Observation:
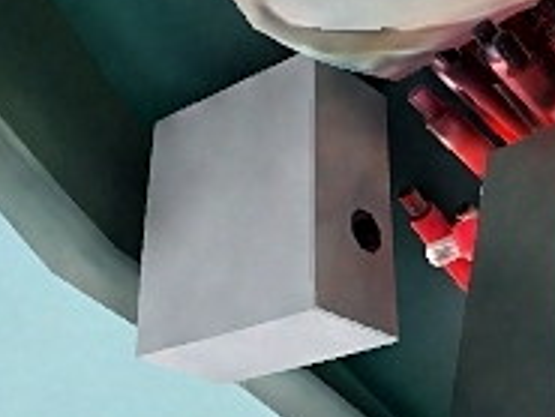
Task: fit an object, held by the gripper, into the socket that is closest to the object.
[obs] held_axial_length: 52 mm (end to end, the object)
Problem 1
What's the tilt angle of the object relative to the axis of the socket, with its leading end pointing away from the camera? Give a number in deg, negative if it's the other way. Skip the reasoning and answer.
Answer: -4

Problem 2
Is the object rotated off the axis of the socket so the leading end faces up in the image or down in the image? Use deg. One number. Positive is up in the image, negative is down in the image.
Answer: -4

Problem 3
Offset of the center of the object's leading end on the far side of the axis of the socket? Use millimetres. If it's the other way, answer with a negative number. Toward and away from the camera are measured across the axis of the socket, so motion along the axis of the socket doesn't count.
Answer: -5

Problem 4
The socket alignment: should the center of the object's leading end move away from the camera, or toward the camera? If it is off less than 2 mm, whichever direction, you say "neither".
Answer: away
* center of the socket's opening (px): (366, 230)
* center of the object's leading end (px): (430, 256)
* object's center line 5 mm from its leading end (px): (462, 243)
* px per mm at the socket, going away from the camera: 4.0
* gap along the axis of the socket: 11 mm
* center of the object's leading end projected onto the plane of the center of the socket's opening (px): (362, 278)
